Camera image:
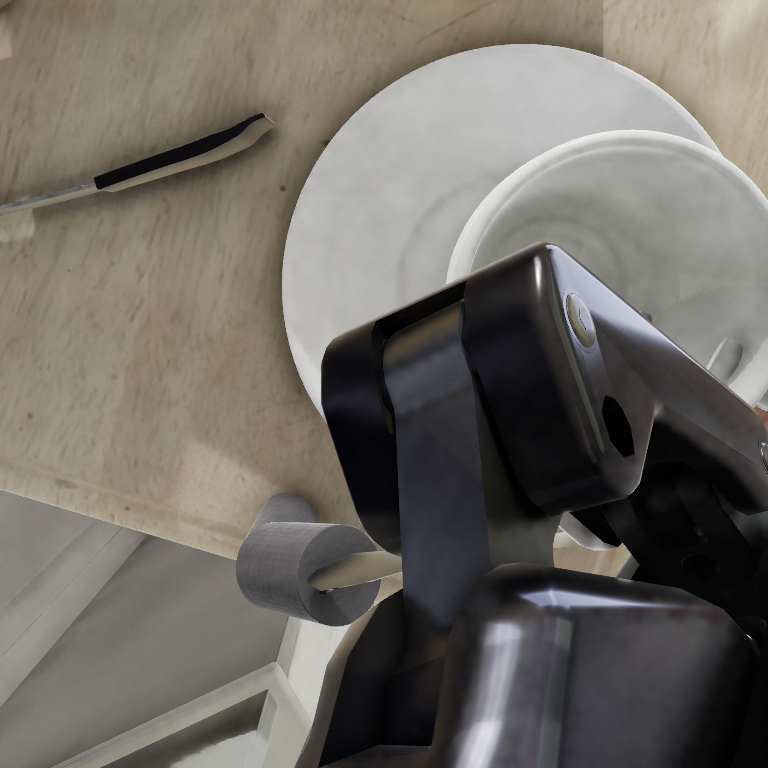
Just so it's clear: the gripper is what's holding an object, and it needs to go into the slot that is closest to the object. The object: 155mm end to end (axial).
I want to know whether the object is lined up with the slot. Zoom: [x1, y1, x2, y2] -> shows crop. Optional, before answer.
[210, 450, 420, 660]
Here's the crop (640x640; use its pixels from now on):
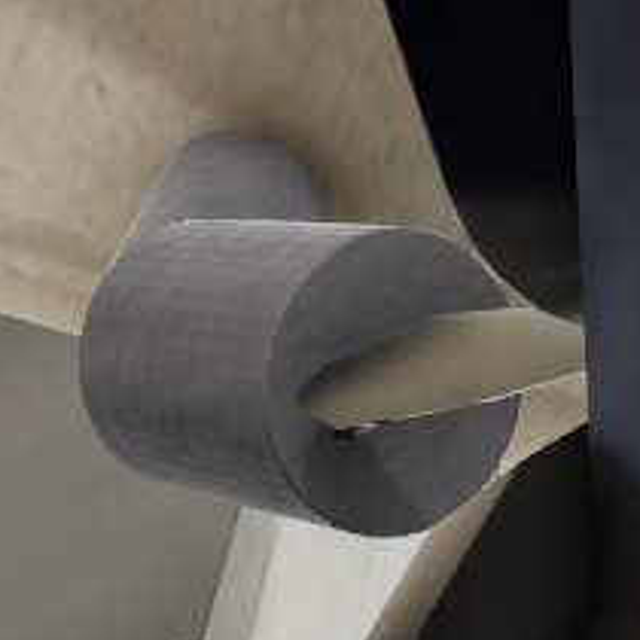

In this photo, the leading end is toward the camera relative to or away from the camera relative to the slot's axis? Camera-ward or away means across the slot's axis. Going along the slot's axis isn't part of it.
Toward

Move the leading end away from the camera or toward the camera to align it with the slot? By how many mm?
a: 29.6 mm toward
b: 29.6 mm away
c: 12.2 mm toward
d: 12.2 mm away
d

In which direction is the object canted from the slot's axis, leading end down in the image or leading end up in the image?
Down

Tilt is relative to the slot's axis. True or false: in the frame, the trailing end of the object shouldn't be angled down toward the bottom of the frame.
False

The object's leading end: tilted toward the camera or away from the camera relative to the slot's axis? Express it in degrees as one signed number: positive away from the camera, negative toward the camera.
-1
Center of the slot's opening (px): [399, 381]
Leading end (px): [316, 382]
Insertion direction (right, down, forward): [-0.56, 0.12, 0.82]
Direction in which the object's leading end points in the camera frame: [-0.60, 0.26, 0.76]
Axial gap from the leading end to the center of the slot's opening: 3.4 mm
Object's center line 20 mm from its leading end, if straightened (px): [414, 397]
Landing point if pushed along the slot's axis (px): [301, 380]
